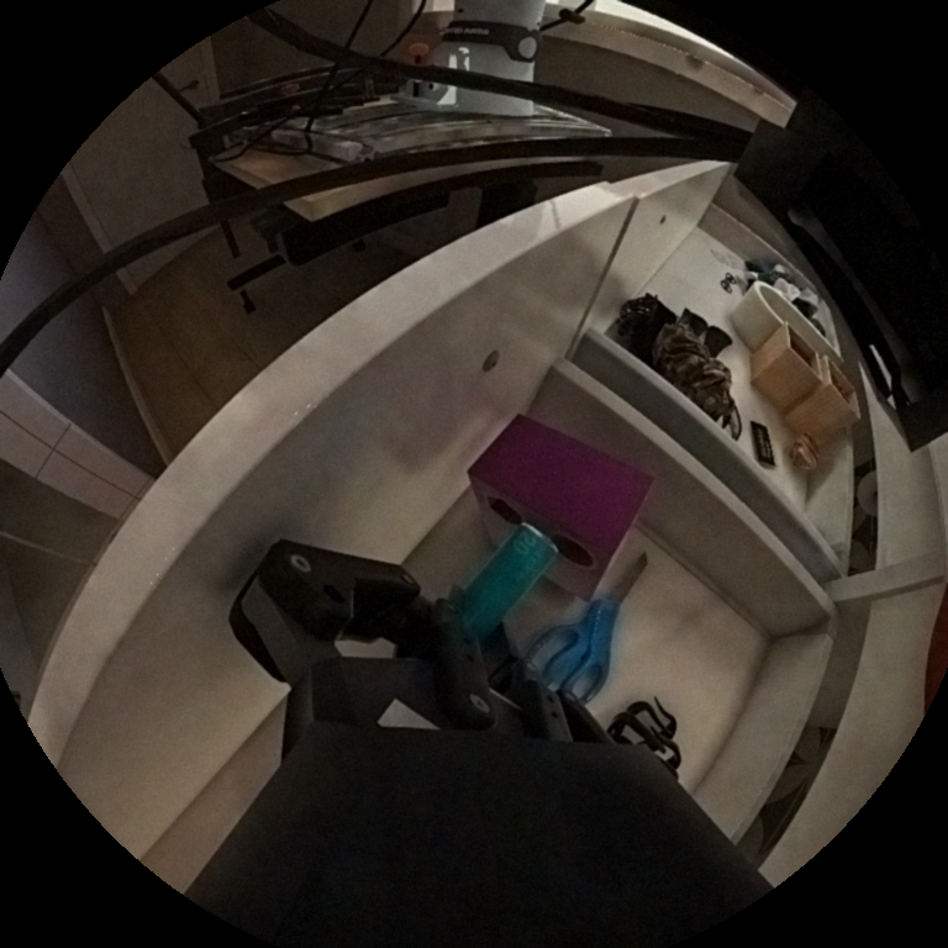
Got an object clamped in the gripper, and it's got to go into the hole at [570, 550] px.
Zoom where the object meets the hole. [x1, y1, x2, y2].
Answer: [400, 440, 610, 650]
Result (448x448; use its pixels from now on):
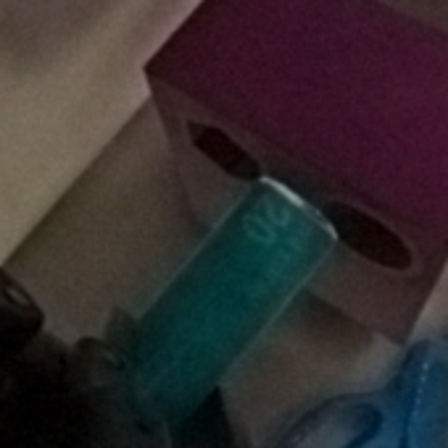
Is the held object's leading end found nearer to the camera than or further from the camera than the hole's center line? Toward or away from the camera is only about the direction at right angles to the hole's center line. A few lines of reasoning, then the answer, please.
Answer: Leading end at [301, 204], hole at [365, 236]
Gap along the axis ≈ 3.3 mm
Pushed straight in, it lands at [309, 192]
Its miss has a component of 4.4 px nearer to the camera
Scale that way ≈ 1.54 px/mm
Offset = 4.4 / 1.54 = 2.9 mm
Answer: nearer
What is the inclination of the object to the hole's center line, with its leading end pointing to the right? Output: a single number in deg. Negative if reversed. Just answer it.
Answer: 3
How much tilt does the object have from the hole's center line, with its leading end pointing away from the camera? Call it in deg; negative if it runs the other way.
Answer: -13
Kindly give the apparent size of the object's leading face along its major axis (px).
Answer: 97 px
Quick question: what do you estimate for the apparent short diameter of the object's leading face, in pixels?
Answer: 10 px
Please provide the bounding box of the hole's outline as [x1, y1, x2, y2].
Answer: [319, 201, 412, 269]
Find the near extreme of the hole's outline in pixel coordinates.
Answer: [378, 221]
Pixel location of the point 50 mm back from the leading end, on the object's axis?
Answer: [157, 374]
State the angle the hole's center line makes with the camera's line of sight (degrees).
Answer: 70°
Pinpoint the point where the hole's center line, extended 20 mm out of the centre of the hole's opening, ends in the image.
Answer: [315, 307]
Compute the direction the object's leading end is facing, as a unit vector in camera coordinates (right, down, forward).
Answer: [0.64, -0.76, 0.12]
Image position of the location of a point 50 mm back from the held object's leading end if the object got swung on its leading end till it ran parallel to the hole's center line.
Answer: [162, 383]
